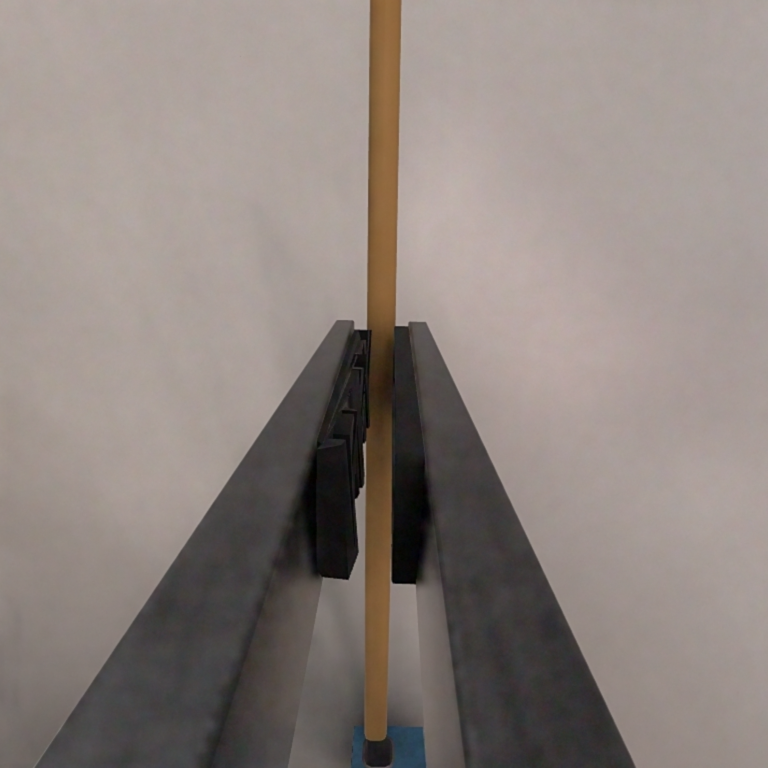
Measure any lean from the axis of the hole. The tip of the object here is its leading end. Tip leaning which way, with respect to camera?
Away from the camera.
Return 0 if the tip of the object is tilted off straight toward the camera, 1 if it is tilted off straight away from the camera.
1
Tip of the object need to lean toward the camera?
Yes
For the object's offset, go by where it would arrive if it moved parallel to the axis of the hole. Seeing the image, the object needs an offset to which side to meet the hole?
The right
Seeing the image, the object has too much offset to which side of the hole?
The left
